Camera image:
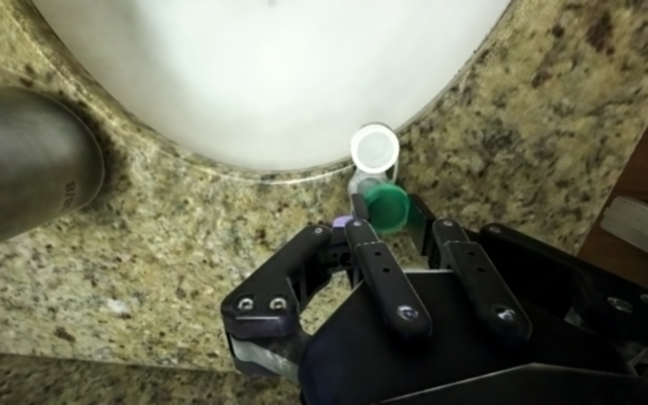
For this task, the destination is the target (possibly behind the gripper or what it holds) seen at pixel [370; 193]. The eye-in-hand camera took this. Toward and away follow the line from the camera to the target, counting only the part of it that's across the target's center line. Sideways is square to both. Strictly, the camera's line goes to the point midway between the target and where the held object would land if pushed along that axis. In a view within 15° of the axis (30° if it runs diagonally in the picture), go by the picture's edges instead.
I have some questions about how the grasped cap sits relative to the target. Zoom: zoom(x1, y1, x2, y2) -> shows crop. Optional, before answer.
zoom(320, 140, 430, 250)
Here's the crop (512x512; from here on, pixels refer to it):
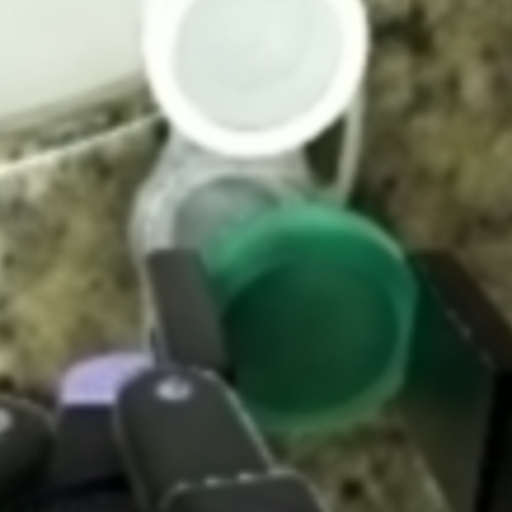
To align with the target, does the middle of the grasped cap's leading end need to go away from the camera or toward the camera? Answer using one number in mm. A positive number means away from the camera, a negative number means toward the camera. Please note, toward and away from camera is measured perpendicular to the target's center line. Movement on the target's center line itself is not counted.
-3
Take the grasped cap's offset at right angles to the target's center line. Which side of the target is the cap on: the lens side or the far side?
the far side
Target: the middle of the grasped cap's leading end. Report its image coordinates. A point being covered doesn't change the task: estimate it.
(295, 304)
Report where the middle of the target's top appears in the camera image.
(236, 249)
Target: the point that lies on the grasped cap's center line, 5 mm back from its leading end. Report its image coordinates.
(301, 323)
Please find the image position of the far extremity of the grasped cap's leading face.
(328, 391)
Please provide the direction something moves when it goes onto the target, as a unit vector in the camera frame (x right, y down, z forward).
[0.03, -0.40, 0.92]
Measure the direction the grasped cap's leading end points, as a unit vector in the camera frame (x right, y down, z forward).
[0.02, -0.48, 0.88]
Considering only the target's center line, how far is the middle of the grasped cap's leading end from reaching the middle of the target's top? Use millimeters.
19 mm
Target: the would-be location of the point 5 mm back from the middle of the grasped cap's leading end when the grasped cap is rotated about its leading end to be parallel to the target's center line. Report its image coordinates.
(301, 320)
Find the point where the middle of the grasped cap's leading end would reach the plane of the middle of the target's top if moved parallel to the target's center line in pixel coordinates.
(272, 252)
